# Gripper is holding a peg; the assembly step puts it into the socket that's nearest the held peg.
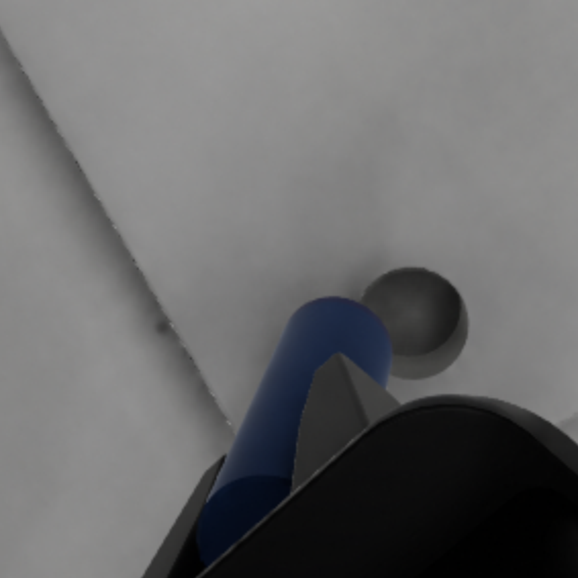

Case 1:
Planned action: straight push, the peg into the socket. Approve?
Not yet. Tilt the peg's tail end 7 deg to the right and 10 deg toward the top of the picture, pivoting on its leading end. Shift the peg 11 mm to the right and 1 mm toward the top of the picture. Then push it straight in.
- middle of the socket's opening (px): (411, 323)
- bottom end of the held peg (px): (337, 348)
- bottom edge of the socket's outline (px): (411, 379)
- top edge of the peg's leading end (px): (335, 295)
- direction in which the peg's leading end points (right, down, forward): [0.20, -0.17, 0.96]
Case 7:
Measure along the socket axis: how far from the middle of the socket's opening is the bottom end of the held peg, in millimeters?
Can't tell exactly from nearly end-on: probably 8 to 28 mm. A look from the side would help.
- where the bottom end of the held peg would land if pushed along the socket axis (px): (338, 330)
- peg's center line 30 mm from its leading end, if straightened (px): (331, 409)
